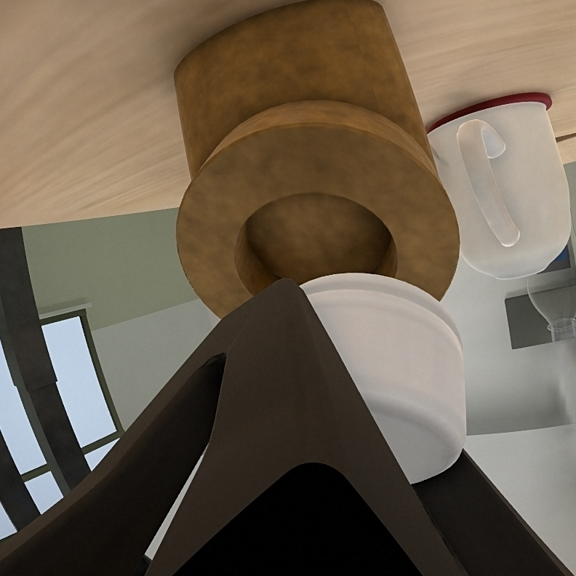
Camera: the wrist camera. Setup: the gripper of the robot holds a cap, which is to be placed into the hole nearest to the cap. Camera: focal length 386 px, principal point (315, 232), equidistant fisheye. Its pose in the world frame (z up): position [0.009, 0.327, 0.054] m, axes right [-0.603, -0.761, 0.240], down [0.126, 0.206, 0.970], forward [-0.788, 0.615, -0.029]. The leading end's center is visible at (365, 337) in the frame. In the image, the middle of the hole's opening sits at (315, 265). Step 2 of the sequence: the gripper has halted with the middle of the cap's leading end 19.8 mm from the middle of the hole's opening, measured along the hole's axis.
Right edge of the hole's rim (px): (397, 267)
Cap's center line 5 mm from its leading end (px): (361, 360)
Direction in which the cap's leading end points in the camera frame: [0.21, -0.55, 0.81]
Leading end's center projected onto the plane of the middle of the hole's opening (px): (362, 265)
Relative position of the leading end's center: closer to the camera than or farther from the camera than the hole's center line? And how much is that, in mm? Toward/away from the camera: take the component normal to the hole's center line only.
0.4 mm closer
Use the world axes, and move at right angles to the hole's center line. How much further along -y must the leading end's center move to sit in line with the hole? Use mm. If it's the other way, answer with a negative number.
-8.0
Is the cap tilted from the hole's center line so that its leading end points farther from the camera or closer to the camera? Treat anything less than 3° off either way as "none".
none
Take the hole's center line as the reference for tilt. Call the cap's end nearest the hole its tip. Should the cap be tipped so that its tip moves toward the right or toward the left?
Its tip should move toward the left.
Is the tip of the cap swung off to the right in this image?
Yes.
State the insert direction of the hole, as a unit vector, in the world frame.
[-0.76, 0.35, -0.55]
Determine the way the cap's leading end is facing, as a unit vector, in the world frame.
[-0.83, 0.22, -0.51]
